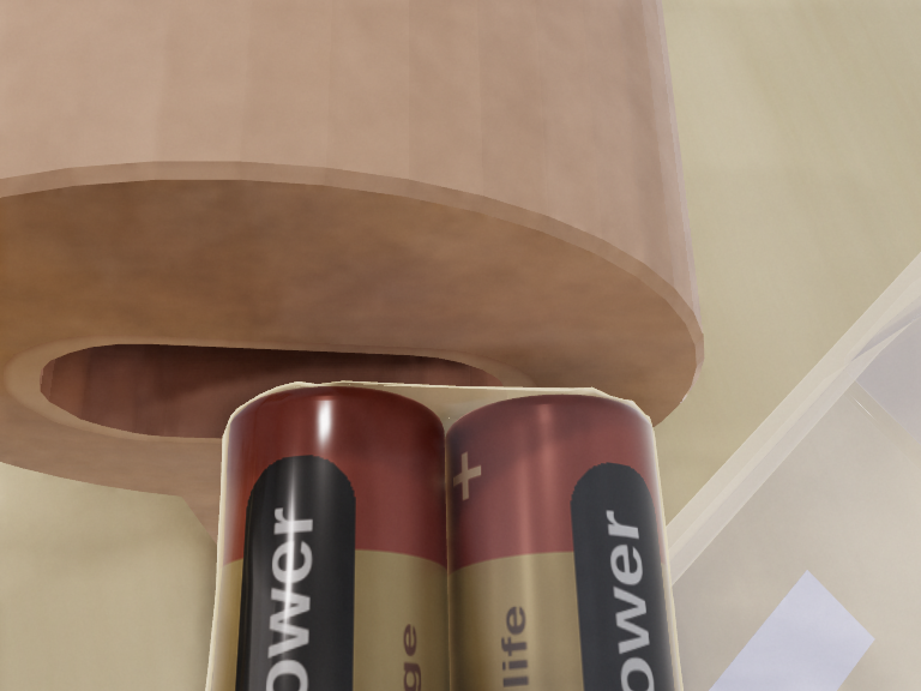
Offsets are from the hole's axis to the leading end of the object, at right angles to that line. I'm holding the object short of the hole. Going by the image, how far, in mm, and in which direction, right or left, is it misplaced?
11 mm, right
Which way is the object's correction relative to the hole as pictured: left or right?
Left
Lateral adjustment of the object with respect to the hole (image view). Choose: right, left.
Left
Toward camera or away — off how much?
6 mm toward the camera.
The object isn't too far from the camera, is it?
No, it isn't.
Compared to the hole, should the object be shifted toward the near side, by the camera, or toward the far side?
Toward the far side, 6 mm.
